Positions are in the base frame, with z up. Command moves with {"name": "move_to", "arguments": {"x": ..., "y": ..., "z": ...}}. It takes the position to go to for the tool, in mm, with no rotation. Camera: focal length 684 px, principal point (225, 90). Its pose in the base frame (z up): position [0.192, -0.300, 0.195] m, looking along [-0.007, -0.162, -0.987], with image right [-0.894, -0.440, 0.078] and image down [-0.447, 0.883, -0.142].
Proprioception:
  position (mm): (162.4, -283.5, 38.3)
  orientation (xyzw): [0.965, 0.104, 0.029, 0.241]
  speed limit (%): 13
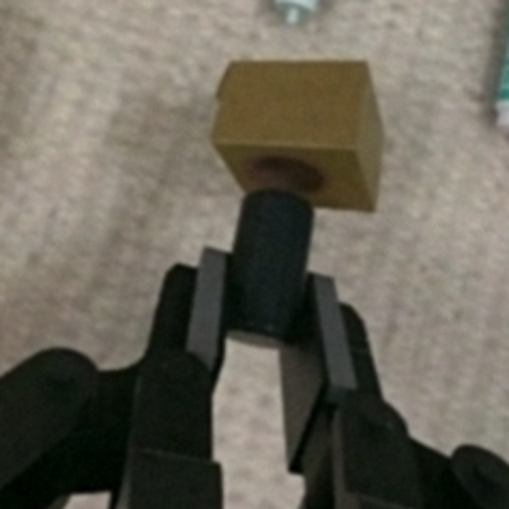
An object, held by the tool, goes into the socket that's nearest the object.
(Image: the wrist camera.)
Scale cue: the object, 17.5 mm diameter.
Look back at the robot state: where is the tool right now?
(162.4, -283.5, 38.3)
